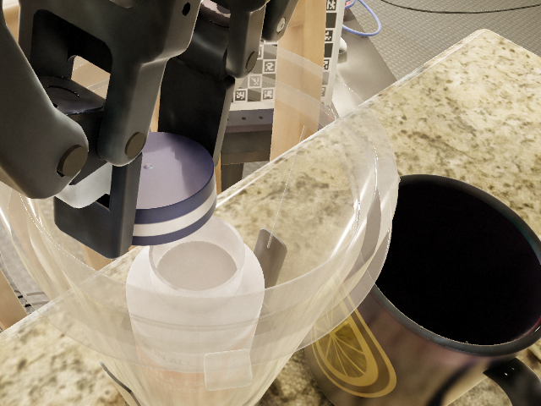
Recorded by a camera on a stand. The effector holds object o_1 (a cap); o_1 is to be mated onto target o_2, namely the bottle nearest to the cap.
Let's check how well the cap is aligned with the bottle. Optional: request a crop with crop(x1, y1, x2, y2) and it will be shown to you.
crop(40, 90, 330, 380)
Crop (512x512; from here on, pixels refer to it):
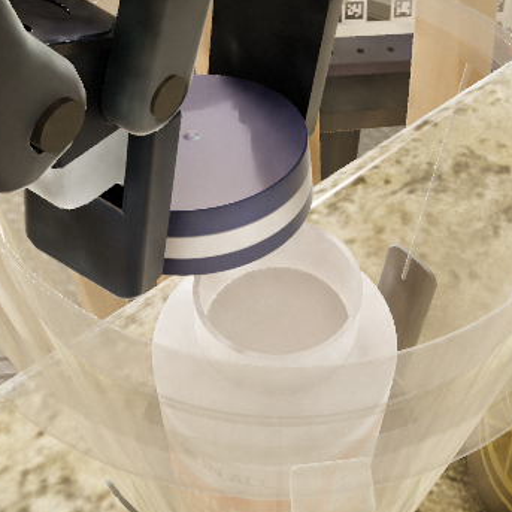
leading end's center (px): (199, 196)
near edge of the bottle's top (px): (284, 361)
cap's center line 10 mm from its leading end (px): (193, 151)
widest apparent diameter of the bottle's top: 171 px
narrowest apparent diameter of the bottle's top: 142 px
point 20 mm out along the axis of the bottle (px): (281, 220)
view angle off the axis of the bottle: 33°
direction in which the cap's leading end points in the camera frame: [-0.06, 0.76, 0.65]
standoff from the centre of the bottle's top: 14.9 mm
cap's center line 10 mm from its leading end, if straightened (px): (196, 159)
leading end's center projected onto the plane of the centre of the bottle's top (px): (203, 245)
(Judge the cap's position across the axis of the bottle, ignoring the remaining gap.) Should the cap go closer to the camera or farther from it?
Closer
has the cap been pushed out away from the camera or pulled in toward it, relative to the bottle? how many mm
pushed out away from the camera, 9.9 mm
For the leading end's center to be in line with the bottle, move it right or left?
right
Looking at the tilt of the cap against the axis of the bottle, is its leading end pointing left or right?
right
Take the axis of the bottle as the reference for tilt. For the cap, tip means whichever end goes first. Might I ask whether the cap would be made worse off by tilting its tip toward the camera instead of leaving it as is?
Yes
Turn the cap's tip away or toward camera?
away
